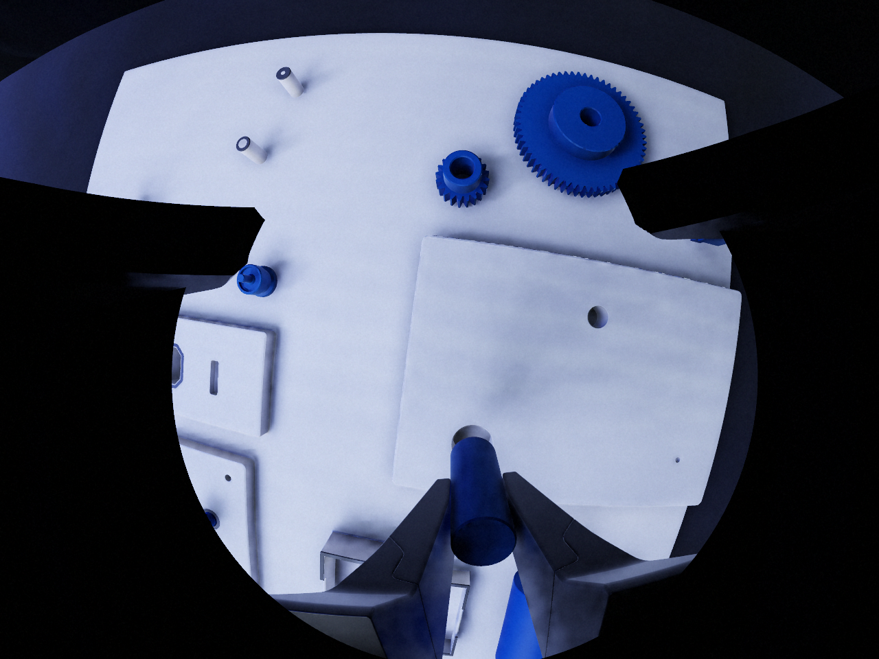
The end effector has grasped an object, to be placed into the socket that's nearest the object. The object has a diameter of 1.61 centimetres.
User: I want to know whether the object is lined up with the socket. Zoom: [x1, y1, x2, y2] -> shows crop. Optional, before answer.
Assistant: [380, 360, 610, 590]
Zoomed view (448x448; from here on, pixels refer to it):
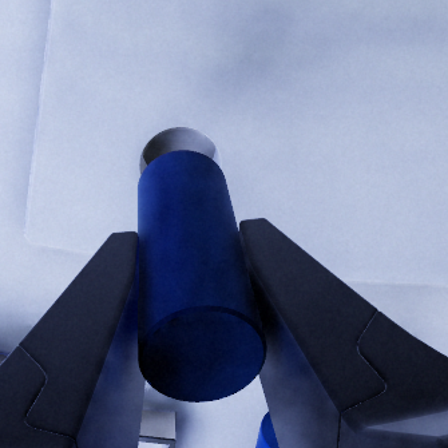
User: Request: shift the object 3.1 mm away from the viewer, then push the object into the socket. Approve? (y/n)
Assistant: No. Tilt the object's back end 6° toward the viewer, pivoting on its leading end. Then make that move, and push it straight in.
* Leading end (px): (181, 189)
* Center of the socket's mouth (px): (180, 165)
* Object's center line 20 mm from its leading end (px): (188, 244)
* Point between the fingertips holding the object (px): (181, 254)
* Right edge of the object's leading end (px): (226, 184)
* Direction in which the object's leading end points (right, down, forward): [0.02, -0.14, 0.99]
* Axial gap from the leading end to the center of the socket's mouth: 23.0 mm
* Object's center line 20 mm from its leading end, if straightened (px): (185, 232)
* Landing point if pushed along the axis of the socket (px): (178, 151)
